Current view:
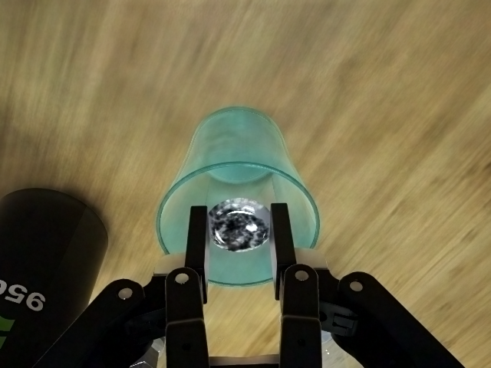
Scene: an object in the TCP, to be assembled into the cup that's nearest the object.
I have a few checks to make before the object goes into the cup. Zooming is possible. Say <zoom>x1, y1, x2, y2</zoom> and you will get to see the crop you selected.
<zoom>120, 60, 390, 330</zoom>
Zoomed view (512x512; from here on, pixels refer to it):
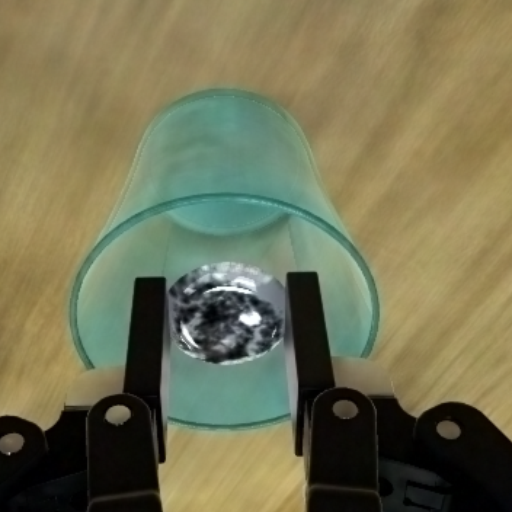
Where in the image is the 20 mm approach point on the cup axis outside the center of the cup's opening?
[225, 383]
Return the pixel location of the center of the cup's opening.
[224, 326]
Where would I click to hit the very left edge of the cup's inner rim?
[76, 327]
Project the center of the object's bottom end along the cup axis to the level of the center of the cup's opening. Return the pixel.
[226, 292]
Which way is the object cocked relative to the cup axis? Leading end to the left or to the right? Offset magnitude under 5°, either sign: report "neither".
neither
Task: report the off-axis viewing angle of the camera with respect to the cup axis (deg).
41°
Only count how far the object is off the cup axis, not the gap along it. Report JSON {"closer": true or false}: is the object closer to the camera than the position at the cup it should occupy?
{"closer": true}
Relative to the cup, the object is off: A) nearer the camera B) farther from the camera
A
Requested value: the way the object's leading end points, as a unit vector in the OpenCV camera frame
[-0.03, -0.57, 0.82]
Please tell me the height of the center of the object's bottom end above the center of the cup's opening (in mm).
8.3 mm
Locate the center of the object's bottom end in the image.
[227, 314]
